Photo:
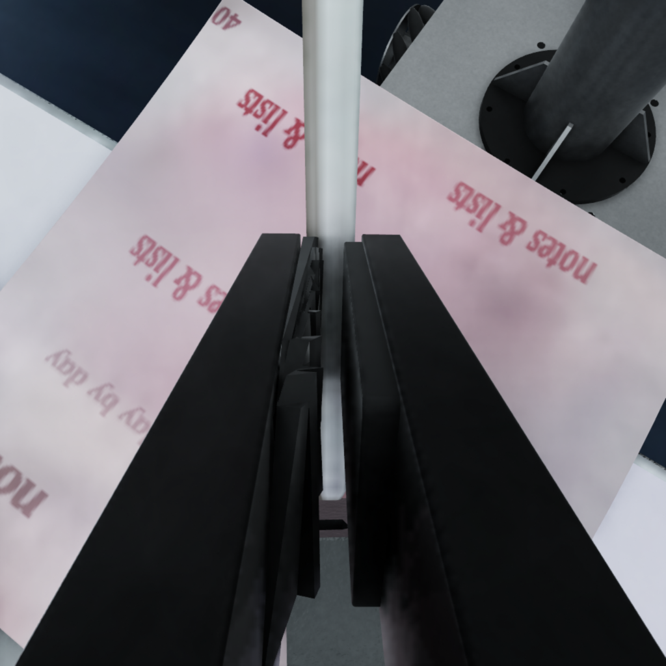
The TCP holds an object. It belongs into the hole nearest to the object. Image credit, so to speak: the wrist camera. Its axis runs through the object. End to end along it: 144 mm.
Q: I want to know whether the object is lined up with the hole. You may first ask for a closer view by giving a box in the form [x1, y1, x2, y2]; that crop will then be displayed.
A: [220, 330, 450, 560]
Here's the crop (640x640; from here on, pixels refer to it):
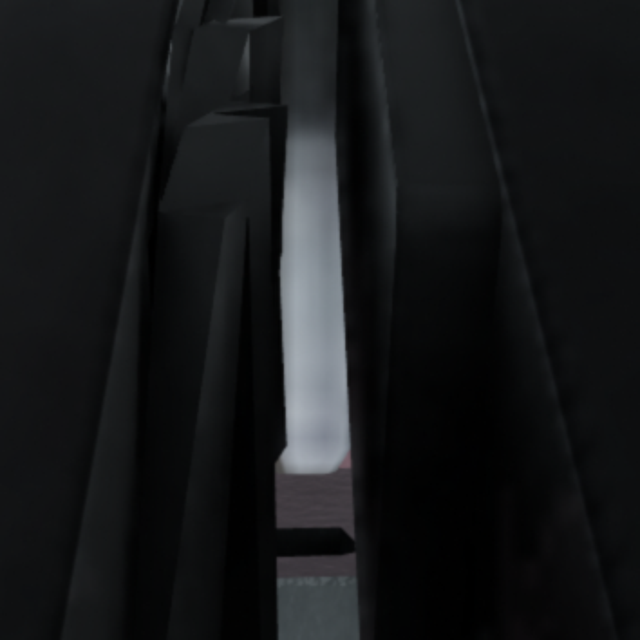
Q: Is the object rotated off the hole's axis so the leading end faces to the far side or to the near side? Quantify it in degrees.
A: Far side, 17°
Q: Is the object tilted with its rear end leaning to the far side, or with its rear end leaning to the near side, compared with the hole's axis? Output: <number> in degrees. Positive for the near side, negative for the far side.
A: 17
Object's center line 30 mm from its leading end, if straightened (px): x=298, y=73
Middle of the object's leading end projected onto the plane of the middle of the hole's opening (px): x=303, y=540
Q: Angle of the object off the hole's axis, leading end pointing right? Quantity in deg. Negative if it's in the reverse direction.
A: -1
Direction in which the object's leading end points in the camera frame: [-0.01, 0.94, 0.35]
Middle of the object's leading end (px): x=302, y=459
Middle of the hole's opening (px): x=294, y=541
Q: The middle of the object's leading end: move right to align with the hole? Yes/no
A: No
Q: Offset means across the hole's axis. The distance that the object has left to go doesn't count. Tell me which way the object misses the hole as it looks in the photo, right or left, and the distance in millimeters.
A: Right, 0.7 millimeters
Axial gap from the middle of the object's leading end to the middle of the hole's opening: 6.4 mm
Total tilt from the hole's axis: 17°
